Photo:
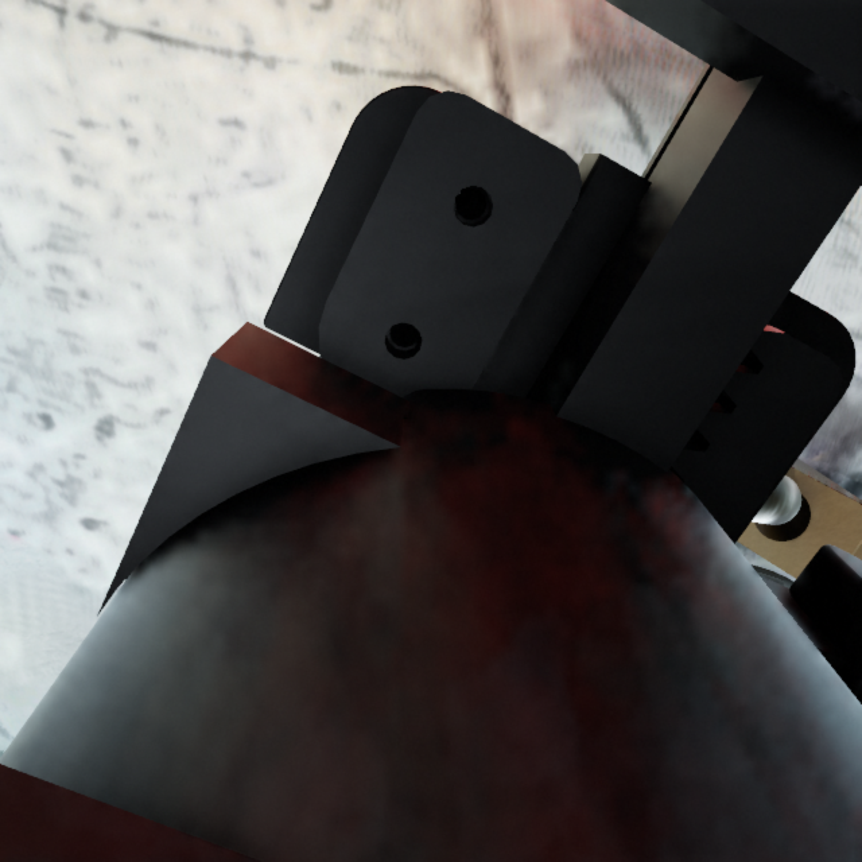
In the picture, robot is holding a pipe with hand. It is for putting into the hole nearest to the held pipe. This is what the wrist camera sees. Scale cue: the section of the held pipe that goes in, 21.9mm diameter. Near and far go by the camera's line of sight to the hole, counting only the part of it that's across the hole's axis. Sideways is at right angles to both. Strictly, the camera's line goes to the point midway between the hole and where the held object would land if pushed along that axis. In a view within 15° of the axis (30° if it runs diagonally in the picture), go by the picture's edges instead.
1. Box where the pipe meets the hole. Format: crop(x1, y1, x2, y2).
crop(700, 440, 850, 590)
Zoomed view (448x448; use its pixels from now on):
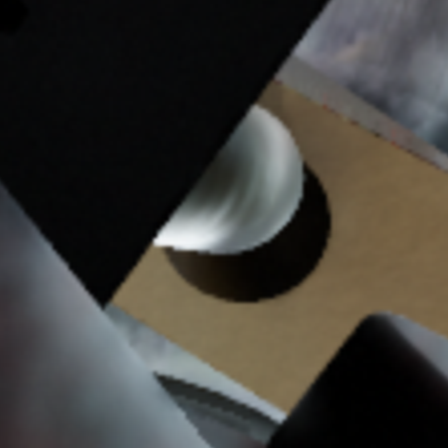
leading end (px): (220, 175)
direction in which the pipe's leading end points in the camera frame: [0.64, 0.14, 0.76]

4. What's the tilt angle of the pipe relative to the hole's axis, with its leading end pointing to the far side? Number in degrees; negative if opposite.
5.6
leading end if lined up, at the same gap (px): (232, 215)

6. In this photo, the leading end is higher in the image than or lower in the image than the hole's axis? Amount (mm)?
4 mm higher
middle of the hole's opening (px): (241, 220)

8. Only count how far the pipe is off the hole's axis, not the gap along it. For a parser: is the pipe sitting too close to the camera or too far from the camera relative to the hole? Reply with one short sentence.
It is too far from the camera.

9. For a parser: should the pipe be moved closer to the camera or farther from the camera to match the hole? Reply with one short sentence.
It should be moved closer to the camera.
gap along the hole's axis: 4 mm
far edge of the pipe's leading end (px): (146, 140)
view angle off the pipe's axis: 16.3°
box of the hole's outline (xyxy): [157, 139, 330, 302]
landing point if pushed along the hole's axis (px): (230, 180)
